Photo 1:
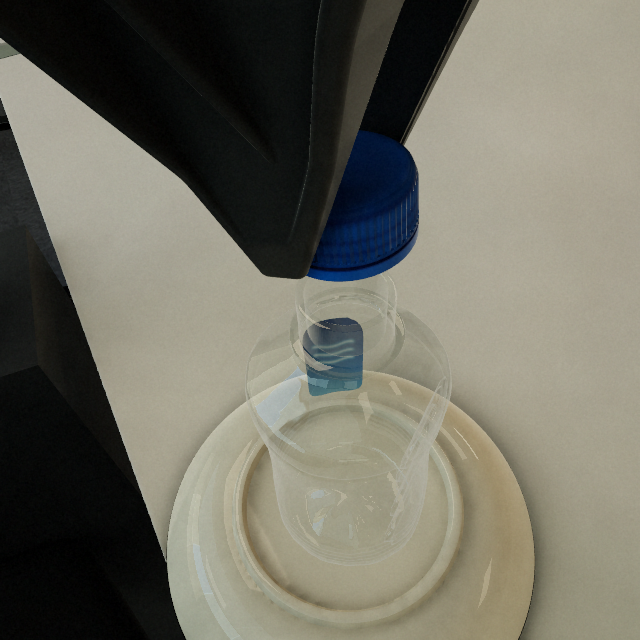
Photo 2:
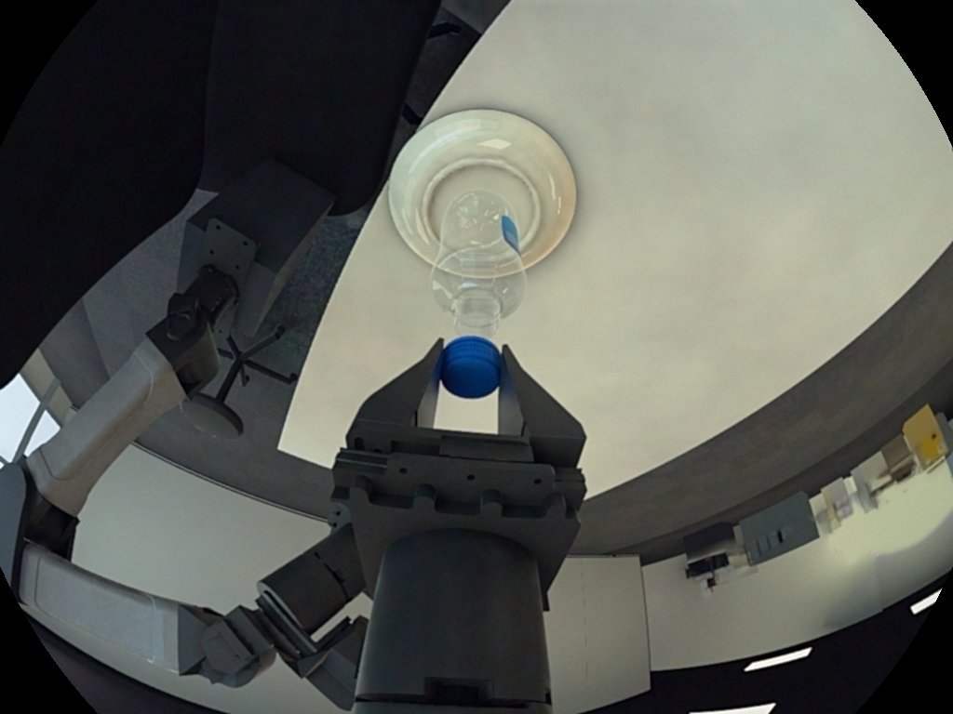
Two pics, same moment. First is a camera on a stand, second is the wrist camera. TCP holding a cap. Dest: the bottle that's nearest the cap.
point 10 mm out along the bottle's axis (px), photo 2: (476, 339)
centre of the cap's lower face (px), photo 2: (471, 358)
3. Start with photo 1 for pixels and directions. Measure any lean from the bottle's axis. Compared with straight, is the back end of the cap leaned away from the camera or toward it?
Away from the camera
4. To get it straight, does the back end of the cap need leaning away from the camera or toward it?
Toward the camera
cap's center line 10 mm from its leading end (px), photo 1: (342, 194)
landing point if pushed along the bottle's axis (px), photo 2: (472, 328)
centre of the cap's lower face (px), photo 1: (345, 231)
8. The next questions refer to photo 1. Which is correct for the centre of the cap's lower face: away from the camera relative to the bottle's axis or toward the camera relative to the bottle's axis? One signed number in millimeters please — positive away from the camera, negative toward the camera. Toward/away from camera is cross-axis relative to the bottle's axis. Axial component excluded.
-2.8
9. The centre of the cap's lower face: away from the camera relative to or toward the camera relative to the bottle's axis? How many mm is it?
toward, 2.8 mm
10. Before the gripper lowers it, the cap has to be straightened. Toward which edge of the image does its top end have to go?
Right
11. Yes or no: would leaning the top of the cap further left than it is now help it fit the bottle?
no
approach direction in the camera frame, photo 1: [0.05, 0.63, 0.77]
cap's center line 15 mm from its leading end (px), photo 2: (470, 378)
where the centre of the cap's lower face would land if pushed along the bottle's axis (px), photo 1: (347, 299)
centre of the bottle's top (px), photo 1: (345, 291)
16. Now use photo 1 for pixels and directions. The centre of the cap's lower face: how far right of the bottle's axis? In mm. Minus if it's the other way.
0.3
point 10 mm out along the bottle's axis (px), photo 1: (345, 263)
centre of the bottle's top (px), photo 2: (476, 326)
